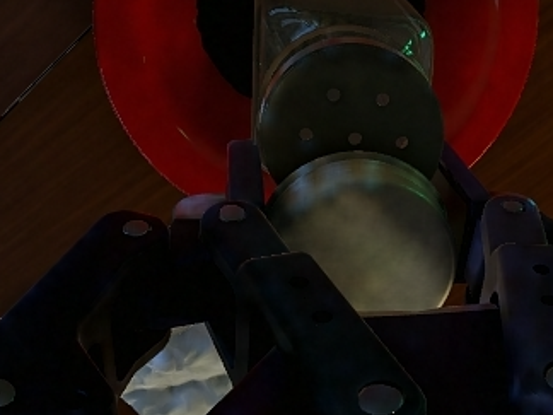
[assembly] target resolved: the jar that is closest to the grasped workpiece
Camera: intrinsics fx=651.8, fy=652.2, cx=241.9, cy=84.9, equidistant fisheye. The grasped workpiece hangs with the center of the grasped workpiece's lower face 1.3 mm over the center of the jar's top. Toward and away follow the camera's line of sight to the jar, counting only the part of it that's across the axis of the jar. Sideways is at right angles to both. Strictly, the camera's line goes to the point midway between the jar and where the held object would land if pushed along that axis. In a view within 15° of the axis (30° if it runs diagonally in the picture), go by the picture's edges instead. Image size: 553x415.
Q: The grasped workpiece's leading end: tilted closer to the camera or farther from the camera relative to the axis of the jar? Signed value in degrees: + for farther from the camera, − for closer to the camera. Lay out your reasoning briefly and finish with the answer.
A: Leading end at [355, 243]
10 mm back along its center line: [363, 267]
If it were straight, that would be at [362, 267]
The difference has a component of 0.1 px closer to the camera
At about 3.66 px/mm, that's 0.1 / 3.66 = 0.0 mm
Its tail end leans asin(0.0 / 10) = 0° that way
Answer: 0

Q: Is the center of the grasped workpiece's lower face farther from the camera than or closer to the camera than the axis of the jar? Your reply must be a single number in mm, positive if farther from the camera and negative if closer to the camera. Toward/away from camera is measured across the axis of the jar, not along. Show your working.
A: Leading end at [355, 243], jar at [354, 140]
Gap along the axis ≈ 1.3 mm
Pushed straight on, it lands at [354, 240]
Its miss has a component of 94.8 px farther from the camera
Scale that way ≈ 3.87 px/mm
Offset = 94.8 / 3.87 = 24.5 mm
Answer: +24.5

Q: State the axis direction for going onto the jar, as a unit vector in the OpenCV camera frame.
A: [0.00, -0.32, 0.95]
